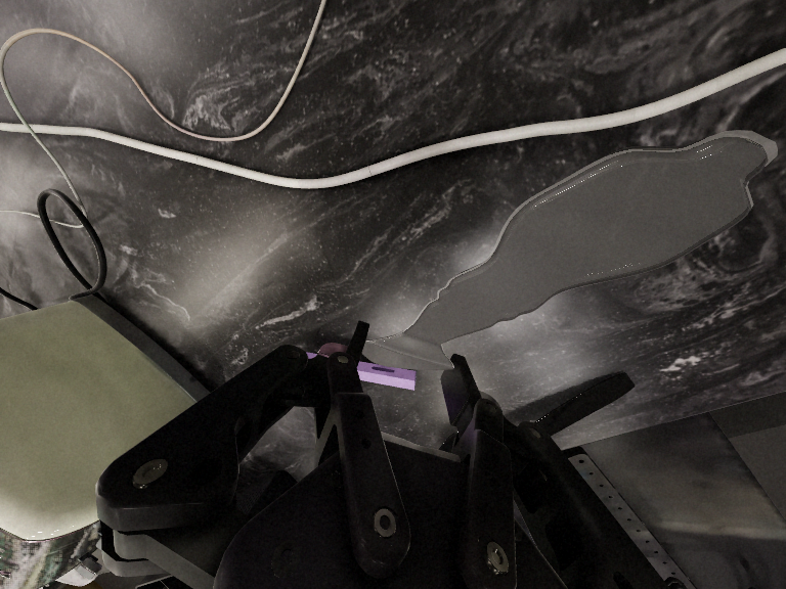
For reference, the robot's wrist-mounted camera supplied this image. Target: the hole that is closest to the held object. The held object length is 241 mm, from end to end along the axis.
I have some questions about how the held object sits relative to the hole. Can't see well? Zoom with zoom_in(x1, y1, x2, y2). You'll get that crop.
zoom_in(330, 300, 440, 410)
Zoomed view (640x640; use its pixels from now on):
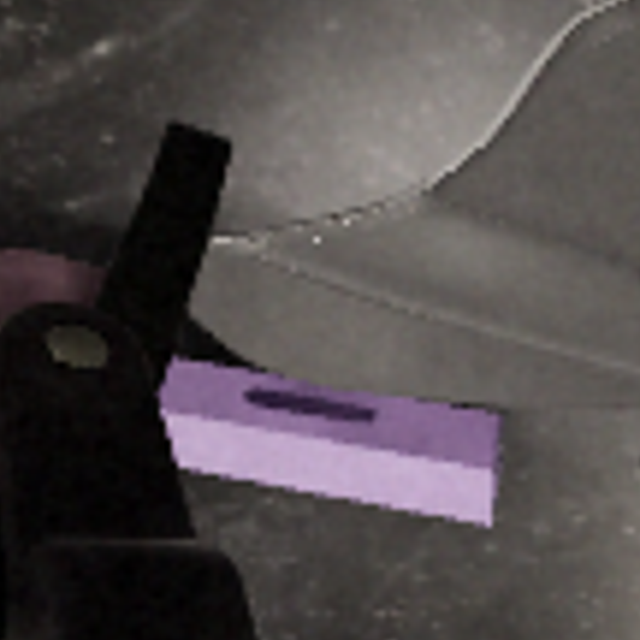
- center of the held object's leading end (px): (291, 376)
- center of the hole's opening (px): (310, 406)
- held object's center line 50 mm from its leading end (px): (351, 335)
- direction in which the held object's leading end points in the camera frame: [-0.22, 0.38, 0.90]
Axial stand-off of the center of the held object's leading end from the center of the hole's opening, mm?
Unclear from this far: about 0 to 12 mm. A closer look would settle it.
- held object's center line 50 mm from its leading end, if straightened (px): (258, 245)
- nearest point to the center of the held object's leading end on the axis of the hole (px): (308, 399)
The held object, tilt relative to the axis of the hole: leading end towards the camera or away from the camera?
away
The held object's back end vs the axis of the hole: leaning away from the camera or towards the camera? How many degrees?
towards, 19°
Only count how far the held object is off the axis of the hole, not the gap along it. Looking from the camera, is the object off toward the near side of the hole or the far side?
Far side
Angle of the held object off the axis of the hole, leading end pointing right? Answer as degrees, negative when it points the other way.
-11
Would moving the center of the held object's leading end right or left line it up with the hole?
right
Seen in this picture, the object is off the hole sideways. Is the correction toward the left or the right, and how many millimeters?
Toward the right, 1.9 mm
